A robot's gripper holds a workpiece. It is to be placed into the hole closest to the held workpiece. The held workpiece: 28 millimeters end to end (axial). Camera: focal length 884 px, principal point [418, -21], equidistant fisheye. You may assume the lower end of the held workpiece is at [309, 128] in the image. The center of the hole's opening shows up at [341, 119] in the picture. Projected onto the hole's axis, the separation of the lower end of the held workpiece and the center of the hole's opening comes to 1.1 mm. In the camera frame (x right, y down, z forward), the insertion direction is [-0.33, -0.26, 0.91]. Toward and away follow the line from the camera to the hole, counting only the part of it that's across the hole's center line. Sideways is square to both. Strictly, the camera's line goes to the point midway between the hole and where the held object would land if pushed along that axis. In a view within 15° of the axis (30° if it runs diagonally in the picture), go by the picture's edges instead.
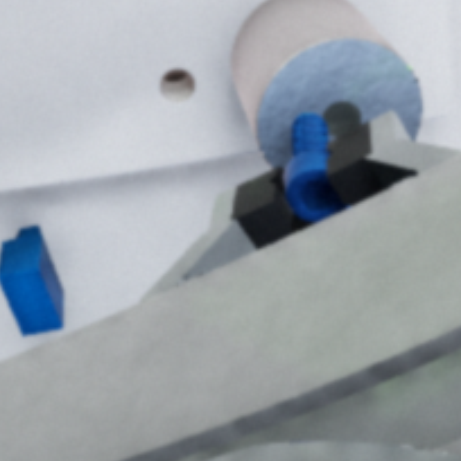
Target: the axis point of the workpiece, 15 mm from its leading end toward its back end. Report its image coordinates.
[313, 163]

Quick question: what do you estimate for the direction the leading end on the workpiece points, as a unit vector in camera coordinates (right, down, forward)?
[-0.17, -0.32, 0.93]

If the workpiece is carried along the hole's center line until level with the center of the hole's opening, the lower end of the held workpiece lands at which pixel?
[308, 126]

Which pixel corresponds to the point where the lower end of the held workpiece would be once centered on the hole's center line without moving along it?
[342, 121]

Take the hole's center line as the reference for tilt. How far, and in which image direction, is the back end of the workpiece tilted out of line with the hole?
10.0° to the left
